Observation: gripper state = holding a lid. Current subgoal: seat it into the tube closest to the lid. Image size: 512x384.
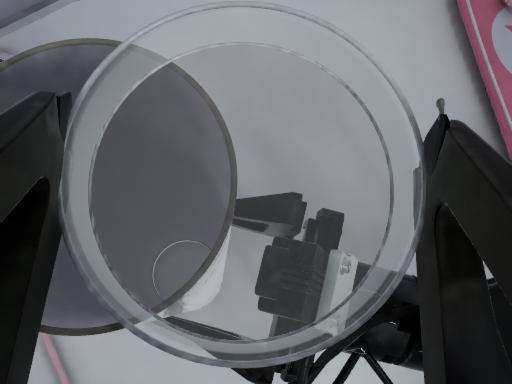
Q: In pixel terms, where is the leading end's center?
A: (242, 186)
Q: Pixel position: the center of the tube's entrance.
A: (84, 178)
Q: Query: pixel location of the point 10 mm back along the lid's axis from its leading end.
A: (244, 177)
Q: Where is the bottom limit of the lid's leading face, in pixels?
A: (241, 344)
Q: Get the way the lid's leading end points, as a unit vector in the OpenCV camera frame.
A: [-0.05, 0.16, 0.99]
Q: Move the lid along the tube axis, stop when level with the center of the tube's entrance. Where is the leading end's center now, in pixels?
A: (241, 194)
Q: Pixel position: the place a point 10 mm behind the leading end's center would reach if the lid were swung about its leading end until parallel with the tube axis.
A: (245, 175)
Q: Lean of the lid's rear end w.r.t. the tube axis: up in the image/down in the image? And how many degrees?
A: down, 2°
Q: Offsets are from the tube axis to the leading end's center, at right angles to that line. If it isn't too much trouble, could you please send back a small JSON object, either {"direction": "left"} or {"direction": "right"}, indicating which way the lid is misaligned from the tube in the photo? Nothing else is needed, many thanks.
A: {"direction": "right"}
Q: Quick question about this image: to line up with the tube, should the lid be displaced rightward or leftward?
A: It should be displaced leftward.
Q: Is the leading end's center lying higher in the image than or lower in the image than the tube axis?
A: lower
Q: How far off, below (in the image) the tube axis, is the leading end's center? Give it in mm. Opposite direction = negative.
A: 3.1
